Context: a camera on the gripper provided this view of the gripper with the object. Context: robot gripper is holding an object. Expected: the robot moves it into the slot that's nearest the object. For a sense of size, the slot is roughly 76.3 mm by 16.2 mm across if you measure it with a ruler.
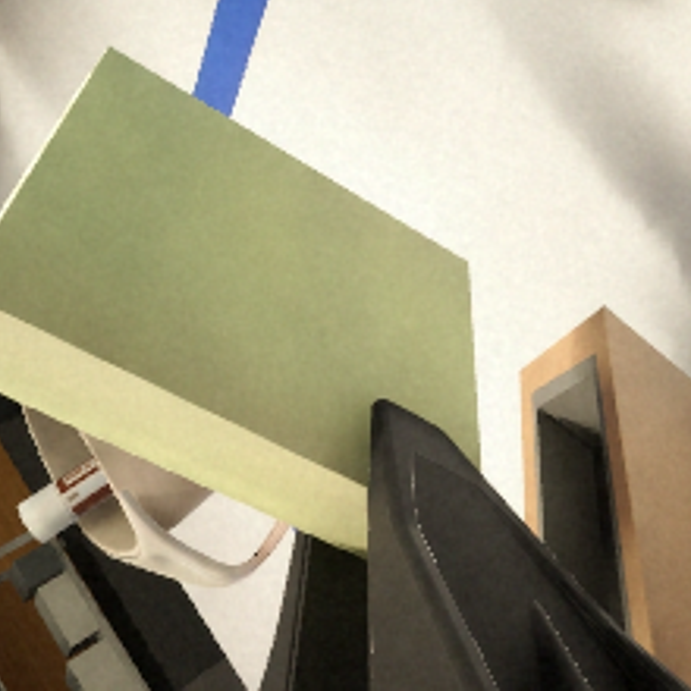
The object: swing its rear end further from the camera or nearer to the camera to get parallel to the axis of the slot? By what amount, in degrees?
0°
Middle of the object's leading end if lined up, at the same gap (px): (441, 427)
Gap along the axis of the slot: 33 mm
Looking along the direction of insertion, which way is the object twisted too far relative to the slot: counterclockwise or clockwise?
counterclockwise
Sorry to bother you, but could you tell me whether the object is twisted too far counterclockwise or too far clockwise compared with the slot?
Counterclockwise
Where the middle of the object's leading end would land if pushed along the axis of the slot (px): (581, 498)
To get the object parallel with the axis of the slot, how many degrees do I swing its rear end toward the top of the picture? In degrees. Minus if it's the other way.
5
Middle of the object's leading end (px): (449, 401)
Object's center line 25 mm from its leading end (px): (332, 329)
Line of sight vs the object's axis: 65°
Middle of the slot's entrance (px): (576, 524)
